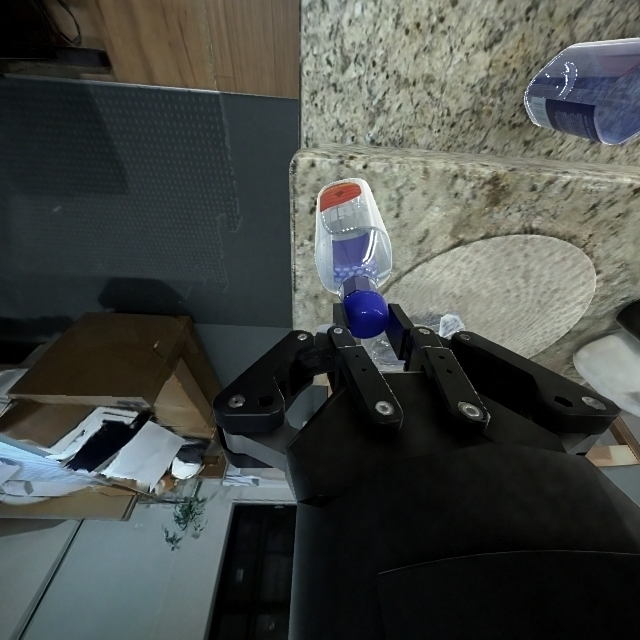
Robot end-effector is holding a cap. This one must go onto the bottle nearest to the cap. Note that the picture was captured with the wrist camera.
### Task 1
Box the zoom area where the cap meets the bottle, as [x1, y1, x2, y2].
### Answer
[310, 260, 410, 360]
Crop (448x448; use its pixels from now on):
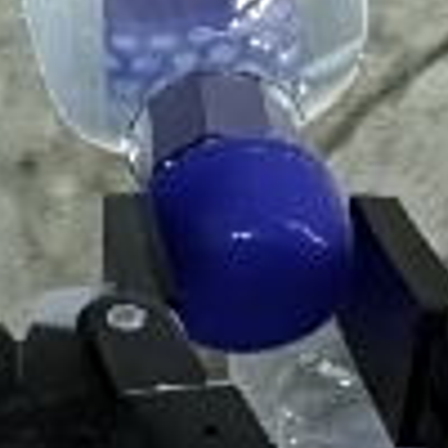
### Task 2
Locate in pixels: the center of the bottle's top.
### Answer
(223, 195)
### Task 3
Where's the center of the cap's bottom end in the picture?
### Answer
(237, 206)
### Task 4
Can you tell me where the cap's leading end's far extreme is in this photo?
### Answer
(247, 271)
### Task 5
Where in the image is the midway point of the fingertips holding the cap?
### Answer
(240, 255)
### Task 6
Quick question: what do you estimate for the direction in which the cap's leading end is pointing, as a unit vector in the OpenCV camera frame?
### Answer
[-0.01, -0.72, 0.70]
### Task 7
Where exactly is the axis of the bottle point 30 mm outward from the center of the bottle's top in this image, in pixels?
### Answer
(245, 335)
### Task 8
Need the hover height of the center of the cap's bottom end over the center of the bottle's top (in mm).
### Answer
3.1
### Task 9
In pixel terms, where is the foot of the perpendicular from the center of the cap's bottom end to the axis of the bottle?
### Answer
(225, 207)
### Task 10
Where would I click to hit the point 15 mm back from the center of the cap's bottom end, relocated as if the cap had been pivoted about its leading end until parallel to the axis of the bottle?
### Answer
(248, 273)
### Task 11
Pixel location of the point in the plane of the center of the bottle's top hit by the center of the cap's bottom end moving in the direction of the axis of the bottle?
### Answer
(235, 193)
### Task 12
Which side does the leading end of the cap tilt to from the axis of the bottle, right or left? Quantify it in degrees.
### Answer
0.9 degrees left
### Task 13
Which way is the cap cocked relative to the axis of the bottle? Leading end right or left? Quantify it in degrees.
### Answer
0.9 degrees left
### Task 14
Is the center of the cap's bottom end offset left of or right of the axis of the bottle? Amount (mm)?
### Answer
1.9 mm right
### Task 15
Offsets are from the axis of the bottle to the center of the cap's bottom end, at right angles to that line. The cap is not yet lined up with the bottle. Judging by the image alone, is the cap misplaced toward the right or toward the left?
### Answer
Toward the right
